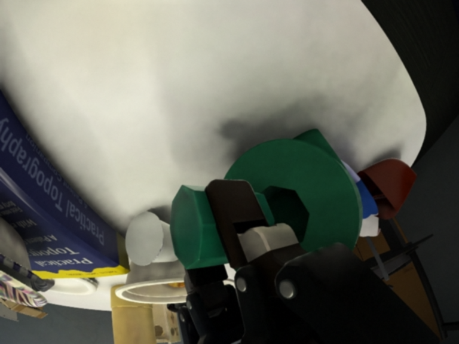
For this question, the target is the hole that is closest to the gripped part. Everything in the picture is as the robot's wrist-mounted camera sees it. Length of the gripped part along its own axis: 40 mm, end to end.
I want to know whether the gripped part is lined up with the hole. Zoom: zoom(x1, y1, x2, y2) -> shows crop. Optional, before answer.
zoom(170, 130, 380, 340)
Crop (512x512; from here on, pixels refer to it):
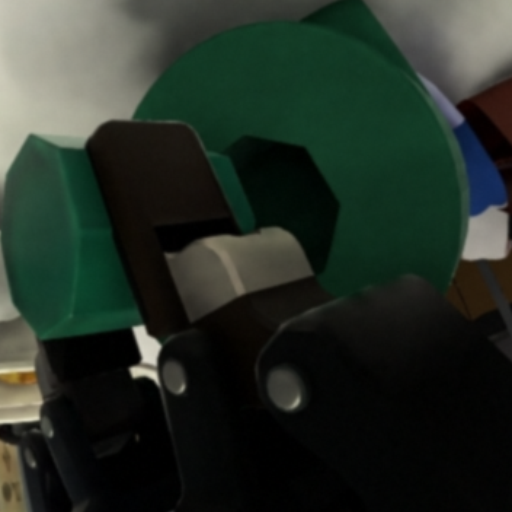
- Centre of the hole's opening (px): [258, 217]
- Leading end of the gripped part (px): [193, 228]
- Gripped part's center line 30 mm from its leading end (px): [75, 233]
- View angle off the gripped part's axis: 51°
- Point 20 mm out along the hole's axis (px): [216, 226]
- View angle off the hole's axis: 26°
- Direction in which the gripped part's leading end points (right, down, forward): [0.83, 0.10, 0.55]
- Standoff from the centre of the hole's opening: 13 mm
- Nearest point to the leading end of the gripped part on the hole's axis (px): [232, 223]
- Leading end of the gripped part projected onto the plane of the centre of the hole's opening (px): [222, 223]
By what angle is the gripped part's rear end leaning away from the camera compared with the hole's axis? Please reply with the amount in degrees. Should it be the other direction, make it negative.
17
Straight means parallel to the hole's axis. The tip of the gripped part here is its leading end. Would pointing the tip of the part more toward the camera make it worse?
Yes
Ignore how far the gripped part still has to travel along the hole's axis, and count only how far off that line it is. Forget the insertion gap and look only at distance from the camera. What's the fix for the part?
Move it toward the camera.
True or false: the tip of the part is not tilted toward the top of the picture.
True
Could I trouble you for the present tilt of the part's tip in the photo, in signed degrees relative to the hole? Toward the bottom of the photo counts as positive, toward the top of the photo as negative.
+6°
